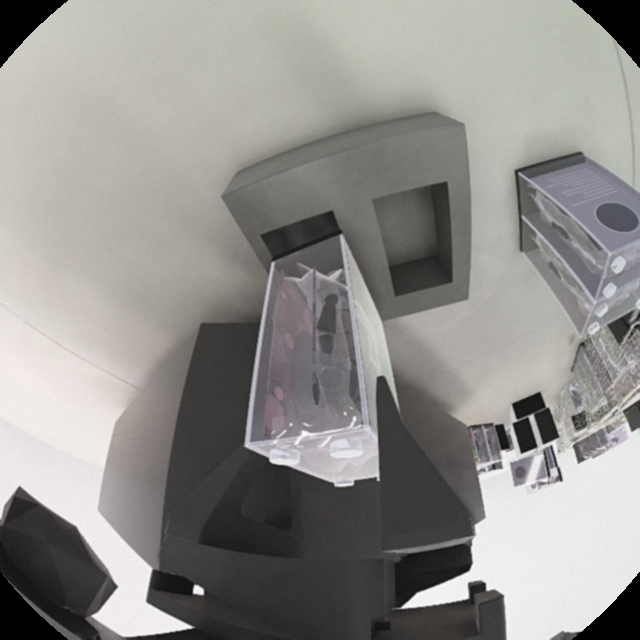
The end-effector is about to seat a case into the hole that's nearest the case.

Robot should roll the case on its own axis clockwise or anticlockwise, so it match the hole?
clockwise
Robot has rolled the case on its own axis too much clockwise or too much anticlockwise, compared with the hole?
anticlockwise
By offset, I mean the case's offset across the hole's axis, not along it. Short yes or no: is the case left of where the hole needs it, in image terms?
No
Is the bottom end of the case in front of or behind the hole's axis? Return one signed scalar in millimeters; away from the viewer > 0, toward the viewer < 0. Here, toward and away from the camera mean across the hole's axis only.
5.3
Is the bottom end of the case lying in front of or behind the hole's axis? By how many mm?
behind, 5.3 mm
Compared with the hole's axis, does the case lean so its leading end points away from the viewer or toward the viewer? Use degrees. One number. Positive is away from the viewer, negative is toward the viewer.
2
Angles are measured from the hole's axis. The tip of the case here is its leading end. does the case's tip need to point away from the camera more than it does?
no
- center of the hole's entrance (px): (318, 272)
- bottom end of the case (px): (333, 291)
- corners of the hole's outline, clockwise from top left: (259, 235), (332, 210), (365, 304), (308, 318)
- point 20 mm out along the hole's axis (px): (319, 292)
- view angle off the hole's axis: 39°
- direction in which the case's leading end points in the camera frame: [-0.02, -0.73, 0.68]
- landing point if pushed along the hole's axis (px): (331, 277)
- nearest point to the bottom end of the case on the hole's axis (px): (319, 286)
